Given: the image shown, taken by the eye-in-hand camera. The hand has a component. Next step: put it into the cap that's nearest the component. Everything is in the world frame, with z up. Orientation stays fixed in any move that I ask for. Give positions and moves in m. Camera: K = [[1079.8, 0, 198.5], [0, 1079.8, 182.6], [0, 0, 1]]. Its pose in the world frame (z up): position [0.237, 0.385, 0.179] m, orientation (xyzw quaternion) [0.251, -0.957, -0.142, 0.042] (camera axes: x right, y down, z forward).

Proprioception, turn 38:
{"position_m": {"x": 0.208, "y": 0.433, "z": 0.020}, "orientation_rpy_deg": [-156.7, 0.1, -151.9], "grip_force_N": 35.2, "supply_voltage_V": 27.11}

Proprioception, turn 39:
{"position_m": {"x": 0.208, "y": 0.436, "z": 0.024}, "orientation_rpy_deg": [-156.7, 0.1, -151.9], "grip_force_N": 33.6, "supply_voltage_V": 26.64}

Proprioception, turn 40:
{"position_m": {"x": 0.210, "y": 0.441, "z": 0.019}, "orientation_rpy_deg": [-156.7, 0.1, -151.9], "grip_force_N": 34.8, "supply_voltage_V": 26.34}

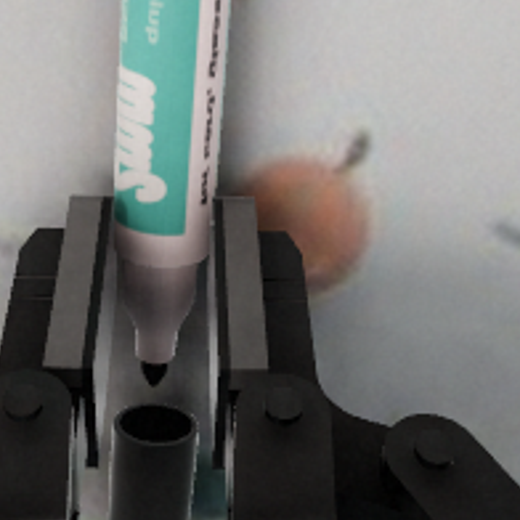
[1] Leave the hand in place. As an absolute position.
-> {"x": 0.210, "y": 0.441, "z": 0.019}
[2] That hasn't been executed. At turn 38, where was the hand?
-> {"x": 0.208, "y": 0.433, "z": 0.020}
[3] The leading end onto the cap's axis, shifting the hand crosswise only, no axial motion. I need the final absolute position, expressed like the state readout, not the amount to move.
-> {"x": 0.209, "y": 0.441, "z": 0.017}
